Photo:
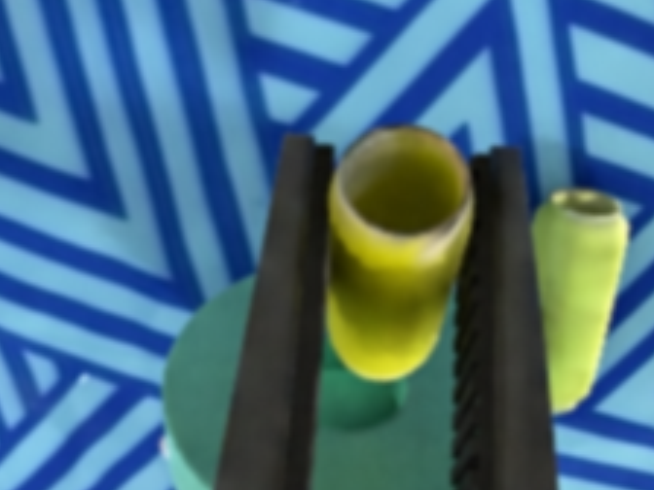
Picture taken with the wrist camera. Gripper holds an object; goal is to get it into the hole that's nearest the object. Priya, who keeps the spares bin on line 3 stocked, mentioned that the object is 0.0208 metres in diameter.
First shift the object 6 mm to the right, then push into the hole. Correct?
No. That move goes the wrong way. Tilt the object's tail end 21° further from the camera, pivoting on its leading end. Move the object 6 mm to the left. Then slide it straight in.
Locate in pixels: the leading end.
[381, 335]
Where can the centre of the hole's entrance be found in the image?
[346, 382]
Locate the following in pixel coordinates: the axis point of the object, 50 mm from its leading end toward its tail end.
[401, 205]
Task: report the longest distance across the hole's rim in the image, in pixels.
122 px
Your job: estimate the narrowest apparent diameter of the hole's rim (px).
93 px
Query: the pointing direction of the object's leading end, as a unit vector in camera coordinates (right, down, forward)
[0.04, 0.56, 0.82]
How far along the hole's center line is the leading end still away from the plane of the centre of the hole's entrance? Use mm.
16 mm
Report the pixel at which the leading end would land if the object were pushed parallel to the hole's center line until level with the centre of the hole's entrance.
[373, 388]
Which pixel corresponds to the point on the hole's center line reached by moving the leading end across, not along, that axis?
[352, 328]
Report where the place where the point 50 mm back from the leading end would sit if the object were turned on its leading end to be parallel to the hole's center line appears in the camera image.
[412, 117]
